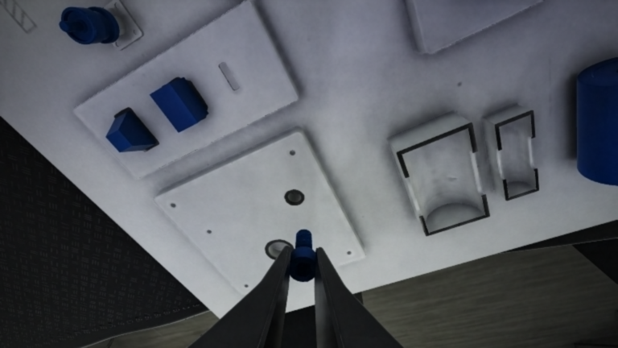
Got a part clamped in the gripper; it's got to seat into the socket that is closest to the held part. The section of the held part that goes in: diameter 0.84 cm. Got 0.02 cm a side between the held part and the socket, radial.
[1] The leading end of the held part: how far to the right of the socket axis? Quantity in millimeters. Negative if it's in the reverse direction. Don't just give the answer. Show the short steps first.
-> Leading end at (303, 235), socket at (294, 197)
Gap along the axis ≈ 35.7 mm
Pushed straight in, it lands at (306, 197)
Its miss has a component of 11.5 px to the right
Scale that way ≈ 1.54 px/mm
Offset = 11.5 / 1.54 = 7.5 mm
Answer: +7.5
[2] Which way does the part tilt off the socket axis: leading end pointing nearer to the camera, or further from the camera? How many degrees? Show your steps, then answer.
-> If it were straight, the part would be seen about 43° from end-on
It's seen about 30° from end-on
Its rear end leans 43 - 30 = 13° nearer to the camera, so its leading end points further from the camera
Answer: 13° further
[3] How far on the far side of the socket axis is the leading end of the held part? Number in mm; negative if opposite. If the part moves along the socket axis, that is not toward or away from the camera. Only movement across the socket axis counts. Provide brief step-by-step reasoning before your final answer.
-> Leading end at (303, 235), socket at (294, 197)
Gap along the axis ≈ 35.7 mm
Pushed straight in, it lands at (306, 197)
Its miss has a component of 1.7 px nearer to the camera
Scale that way ≈ 1.27 px/mm
Offset = 1.7 / 1.27 = 1.3 mm
Answer: -1.3
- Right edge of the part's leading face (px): (311, 236)
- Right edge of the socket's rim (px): (301, 198)
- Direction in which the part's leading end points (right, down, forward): [0.00, -0.29, 0.96]
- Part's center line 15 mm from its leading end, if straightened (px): (302, 257)
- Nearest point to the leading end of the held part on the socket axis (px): (289, 236)
